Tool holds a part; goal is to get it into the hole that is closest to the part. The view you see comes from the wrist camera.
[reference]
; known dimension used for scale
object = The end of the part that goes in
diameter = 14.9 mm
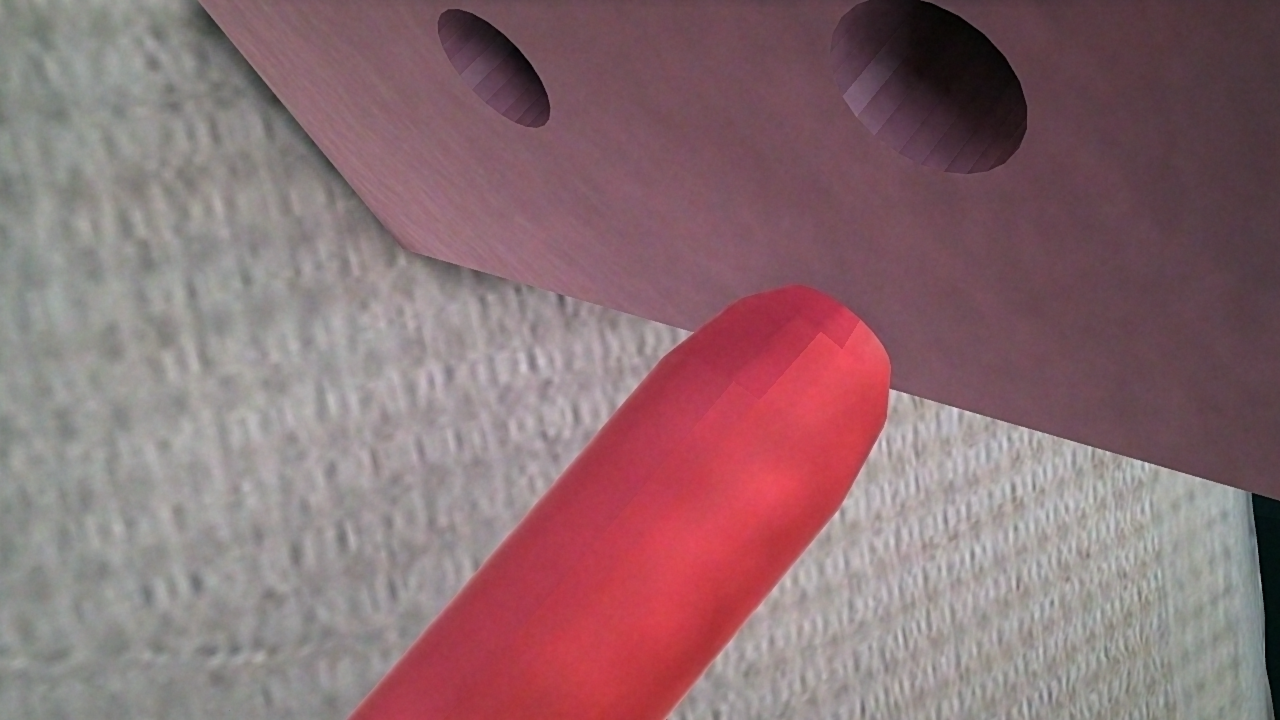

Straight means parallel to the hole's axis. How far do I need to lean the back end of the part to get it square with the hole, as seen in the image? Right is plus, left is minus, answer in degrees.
4°
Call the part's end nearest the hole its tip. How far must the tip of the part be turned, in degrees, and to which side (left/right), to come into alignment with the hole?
4 degrees, left
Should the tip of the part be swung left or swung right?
It should be swung left.
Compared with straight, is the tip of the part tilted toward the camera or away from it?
The tip is tilted 3° toward the camera.
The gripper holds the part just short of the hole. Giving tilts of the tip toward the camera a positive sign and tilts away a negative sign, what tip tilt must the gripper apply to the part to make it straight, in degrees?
-3°
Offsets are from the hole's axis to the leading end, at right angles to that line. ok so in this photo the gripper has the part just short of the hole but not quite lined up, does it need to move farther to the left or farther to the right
farther to the left
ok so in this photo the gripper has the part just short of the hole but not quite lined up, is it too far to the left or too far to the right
too far to the right
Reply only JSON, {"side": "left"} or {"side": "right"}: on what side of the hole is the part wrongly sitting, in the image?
{"side": "right"}
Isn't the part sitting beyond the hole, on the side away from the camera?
Yes
